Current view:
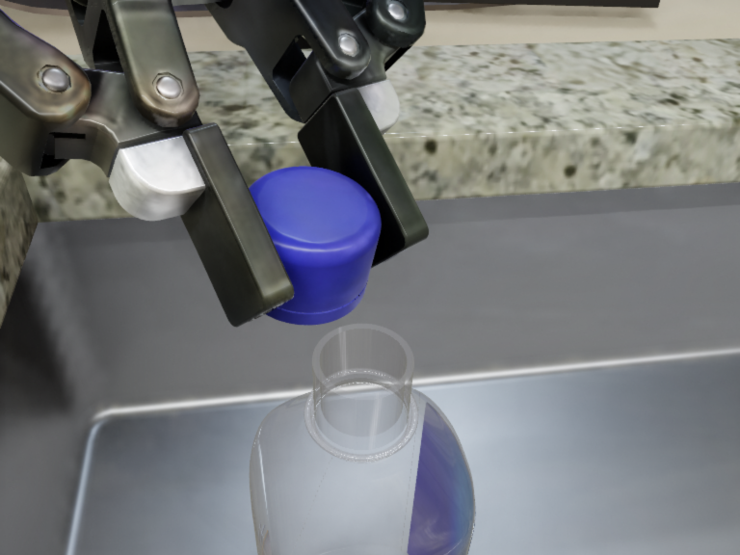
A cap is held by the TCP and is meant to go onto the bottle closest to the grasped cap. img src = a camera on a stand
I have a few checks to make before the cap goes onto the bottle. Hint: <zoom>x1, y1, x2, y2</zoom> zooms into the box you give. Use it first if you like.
<zoom>140, 130, 460, 450</zoom>
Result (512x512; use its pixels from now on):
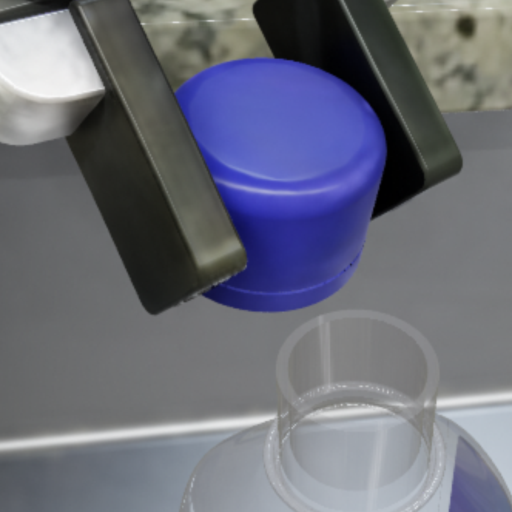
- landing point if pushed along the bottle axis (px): x=264, y=334
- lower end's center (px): x=260, y=233
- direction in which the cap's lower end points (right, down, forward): [-0.17, 0.68, 0.71]
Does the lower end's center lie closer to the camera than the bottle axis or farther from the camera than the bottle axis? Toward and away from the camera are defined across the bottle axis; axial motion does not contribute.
farther
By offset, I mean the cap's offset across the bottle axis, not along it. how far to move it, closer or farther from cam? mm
closer, 6.9 mm
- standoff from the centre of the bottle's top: 21.2 mm
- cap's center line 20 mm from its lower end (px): x=275, y=130
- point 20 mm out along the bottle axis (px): x=362, y=272
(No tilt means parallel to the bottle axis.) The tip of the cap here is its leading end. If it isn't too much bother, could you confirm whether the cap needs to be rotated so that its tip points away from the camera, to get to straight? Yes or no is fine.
No
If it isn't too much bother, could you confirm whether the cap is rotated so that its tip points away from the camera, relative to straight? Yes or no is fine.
Yes
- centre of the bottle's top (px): x=358, y=367
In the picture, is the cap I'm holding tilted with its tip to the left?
Yes
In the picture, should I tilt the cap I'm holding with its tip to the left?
No
